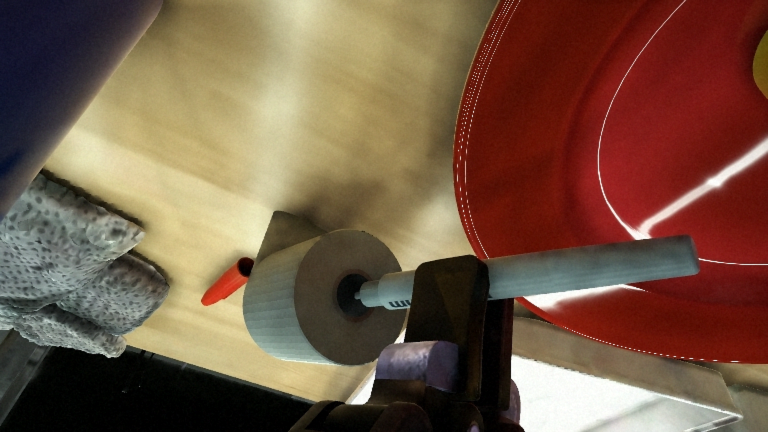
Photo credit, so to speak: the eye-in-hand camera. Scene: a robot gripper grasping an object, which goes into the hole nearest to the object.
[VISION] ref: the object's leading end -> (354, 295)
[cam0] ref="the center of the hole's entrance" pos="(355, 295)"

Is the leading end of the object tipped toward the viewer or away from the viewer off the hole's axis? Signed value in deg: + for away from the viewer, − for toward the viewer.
-13

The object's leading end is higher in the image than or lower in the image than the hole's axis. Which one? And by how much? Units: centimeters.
0.0 cm

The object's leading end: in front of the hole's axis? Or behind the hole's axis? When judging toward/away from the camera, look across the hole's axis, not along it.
in front
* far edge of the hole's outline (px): (373, 292)
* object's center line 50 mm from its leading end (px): (476, 280)
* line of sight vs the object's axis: 45°
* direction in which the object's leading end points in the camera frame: [-0.75, 0.20, 0.63]
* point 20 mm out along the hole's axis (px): (388, 290)
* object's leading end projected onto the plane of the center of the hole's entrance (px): (353, 296)
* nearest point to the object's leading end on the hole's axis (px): (357, 294)
